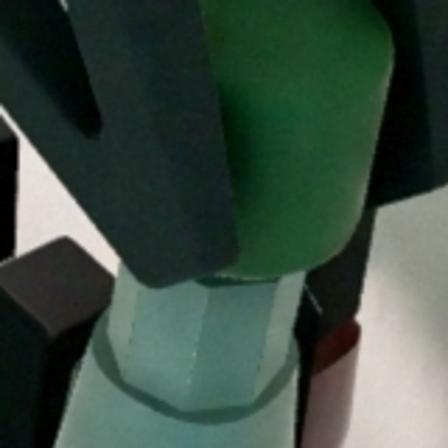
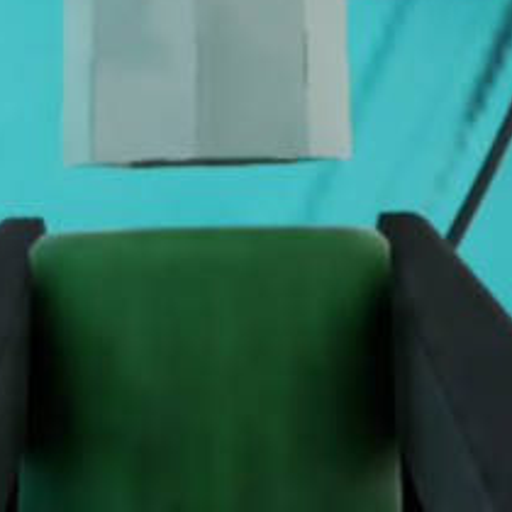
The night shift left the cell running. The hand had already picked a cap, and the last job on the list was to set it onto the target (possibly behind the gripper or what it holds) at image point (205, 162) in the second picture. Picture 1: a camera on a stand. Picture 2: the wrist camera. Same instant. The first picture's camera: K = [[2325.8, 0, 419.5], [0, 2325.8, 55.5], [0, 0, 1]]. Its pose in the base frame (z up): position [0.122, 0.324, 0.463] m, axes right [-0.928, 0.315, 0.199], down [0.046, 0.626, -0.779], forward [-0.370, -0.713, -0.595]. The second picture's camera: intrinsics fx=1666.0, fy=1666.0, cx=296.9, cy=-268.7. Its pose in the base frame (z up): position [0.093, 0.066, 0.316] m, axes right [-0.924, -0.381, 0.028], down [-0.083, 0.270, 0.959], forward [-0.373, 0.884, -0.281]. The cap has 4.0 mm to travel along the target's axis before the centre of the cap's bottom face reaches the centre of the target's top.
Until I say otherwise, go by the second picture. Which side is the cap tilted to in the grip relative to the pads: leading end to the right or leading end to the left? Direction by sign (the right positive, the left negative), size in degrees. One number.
0
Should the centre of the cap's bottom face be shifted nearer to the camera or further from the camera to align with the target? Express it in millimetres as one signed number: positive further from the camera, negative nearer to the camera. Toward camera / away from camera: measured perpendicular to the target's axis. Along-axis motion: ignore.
-1.9
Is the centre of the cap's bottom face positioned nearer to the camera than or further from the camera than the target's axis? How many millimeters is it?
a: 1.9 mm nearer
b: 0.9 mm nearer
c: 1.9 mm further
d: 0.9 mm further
c
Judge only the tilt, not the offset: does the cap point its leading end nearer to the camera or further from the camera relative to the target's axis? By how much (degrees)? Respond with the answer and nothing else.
2 deg further
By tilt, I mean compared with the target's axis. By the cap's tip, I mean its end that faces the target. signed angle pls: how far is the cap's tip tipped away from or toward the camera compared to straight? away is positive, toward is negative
+2°
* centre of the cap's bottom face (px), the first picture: x=239, y=205
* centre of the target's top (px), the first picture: x=220, y=224
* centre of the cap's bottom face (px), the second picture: x=209, y=229
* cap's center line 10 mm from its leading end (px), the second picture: x=210, y=400
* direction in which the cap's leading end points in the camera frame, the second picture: [-0.02, -0.95, 0.31]
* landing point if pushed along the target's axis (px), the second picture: x=209, y=163
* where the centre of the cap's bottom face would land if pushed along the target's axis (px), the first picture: x=233, y=236
